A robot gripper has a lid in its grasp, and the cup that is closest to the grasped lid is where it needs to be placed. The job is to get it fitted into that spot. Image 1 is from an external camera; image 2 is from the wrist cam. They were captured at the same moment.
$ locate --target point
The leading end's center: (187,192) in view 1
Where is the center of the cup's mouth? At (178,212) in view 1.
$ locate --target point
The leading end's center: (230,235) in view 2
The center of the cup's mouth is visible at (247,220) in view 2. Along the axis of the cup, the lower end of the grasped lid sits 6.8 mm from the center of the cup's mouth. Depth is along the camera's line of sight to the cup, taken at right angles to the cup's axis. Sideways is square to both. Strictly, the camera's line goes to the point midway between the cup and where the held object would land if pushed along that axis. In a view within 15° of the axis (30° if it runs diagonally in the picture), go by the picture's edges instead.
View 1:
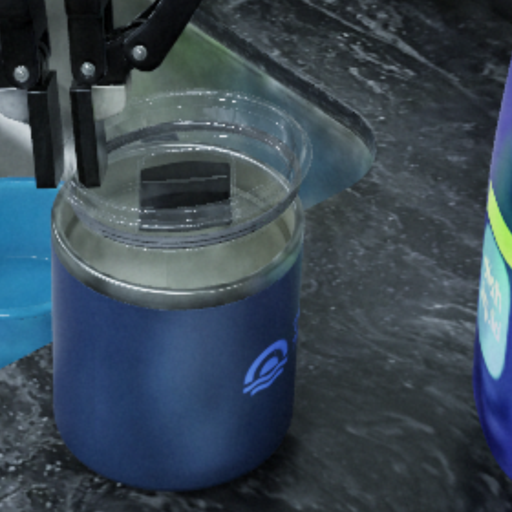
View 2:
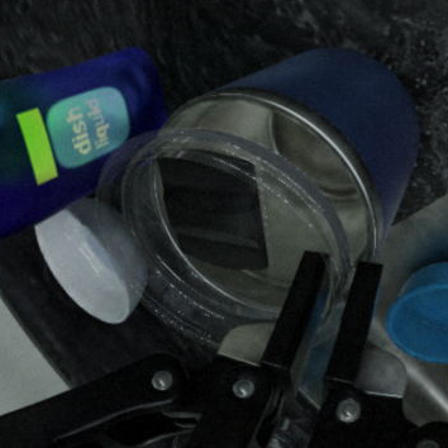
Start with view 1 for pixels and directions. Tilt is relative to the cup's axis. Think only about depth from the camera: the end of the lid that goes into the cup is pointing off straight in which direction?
Toward the camera
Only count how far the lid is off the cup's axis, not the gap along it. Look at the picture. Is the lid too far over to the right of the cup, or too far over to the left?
right
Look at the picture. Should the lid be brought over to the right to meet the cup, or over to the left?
left
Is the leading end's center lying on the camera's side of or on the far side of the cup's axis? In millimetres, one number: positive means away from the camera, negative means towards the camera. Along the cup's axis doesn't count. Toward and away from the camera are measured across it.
3
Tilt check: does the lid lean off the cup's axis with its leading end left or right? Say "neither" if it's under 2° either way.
right
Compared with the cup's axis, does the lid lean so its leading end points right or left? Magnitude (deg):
6° right
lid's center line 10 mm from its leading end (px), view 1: (184,168)
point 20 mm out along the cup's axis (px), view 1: (179,167)
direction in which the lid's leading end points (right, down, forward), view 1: [0.00, 0.86, 0.50]
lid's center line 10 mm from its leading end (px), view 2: (217,254)
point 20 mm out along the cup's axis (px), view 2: (214,251)
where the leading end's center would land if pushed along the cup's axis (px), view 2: (240,225)
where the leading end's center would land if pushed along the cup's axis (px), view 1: (186,207)
